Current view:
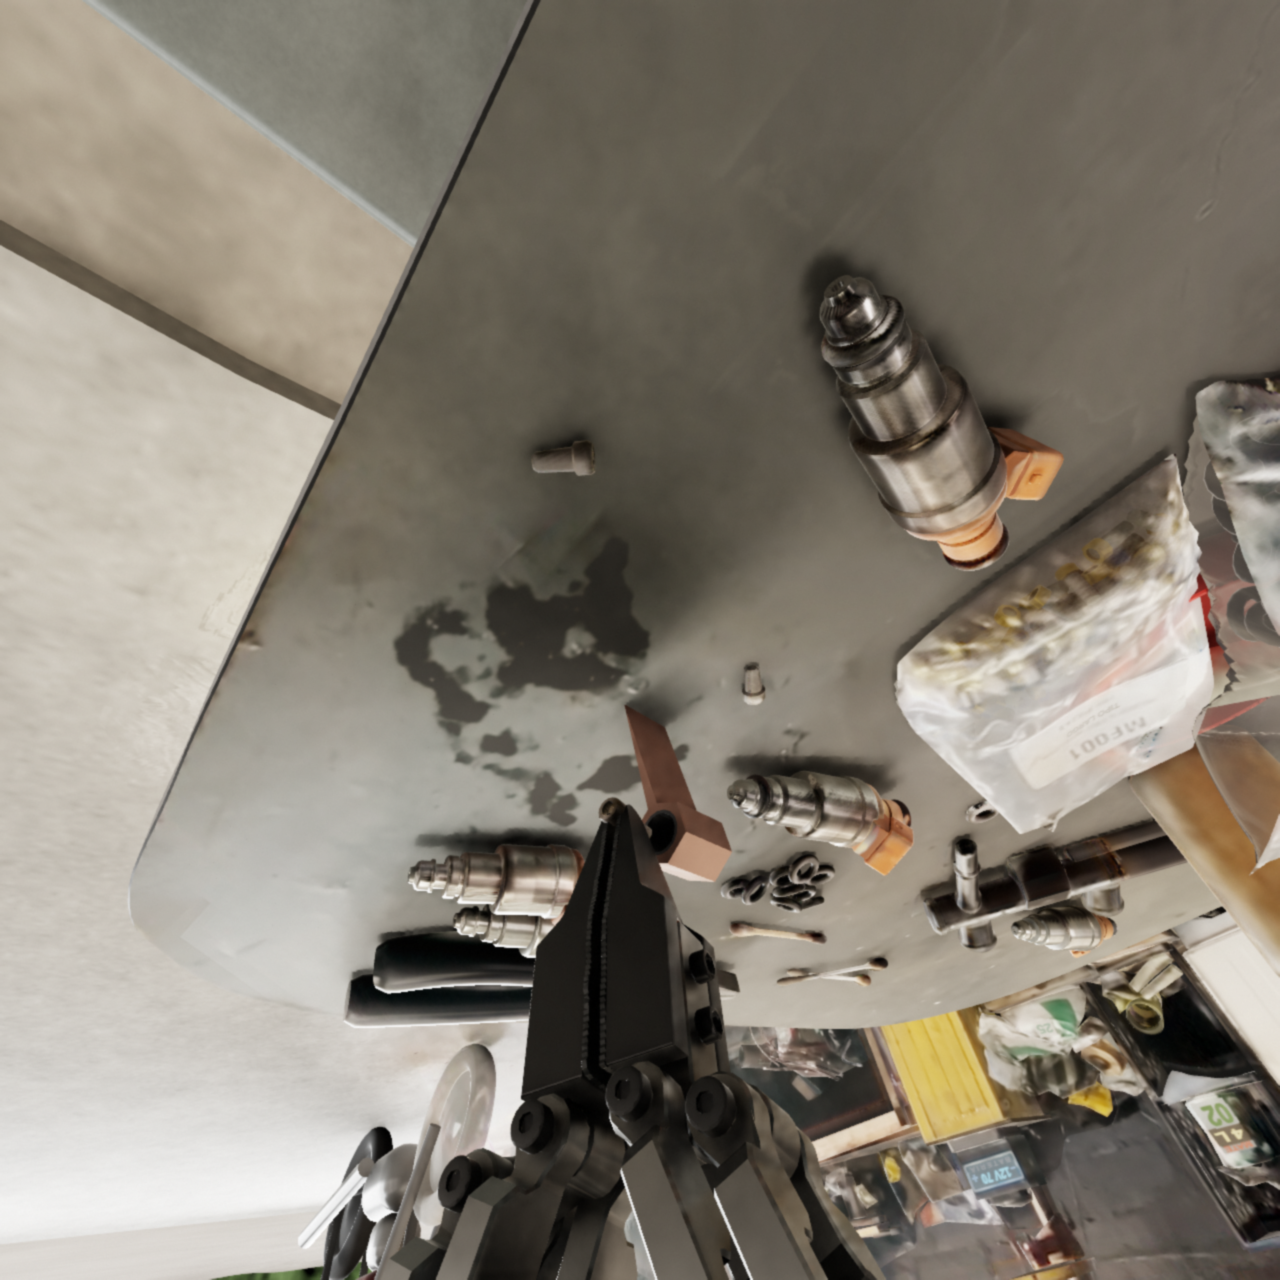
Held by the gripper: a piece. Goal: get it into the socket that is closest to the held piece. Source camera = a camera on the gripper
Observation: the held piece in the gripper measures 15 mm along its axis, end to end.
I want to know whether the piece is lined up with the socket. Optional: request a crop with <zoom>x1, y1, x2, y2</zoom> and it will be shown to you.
<zoom>570, 800, 680, 910</zoom>
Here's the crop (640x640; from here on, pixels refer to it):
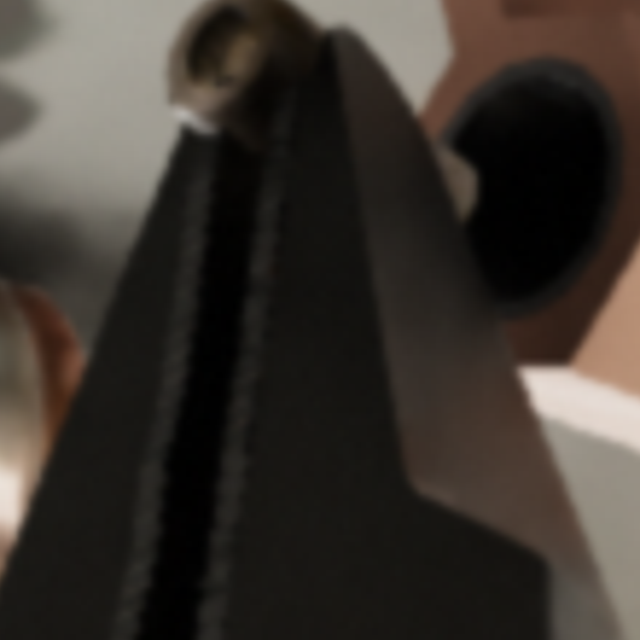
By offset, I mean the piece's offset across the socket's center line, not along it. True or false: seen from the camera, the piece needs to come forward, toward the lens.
True
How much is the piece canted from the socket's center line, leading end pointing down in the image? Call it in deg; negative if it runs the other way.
9
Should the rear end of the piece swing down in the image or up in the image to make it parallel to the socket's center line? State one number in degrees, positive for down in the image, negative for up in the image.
9
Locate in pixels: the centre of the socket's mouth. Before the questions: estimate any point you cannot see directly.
(519, 187)
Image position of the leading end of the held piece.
(451, 206)
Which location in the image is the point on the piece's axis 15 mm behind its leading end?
(219, 47)
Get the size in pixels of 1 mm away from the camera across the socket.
17.3
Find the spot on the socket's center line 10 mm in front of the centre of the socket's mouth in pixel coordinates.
(359, 121)
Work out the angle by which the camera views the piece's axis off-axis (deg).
47°
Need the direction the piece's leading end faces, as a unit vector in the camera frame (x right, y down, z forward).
[0.62, 0.58, 0.53]
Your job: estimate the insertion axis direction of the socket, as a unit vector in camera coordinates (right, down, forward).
[0.66, 0.45, 0.60]
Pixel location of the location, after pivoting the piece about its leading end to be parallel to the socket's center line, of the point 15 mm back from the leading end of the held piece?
(201, 104)
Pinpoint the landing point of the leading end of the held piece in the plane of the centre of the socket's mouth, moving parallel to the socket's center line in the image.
(489, 221)
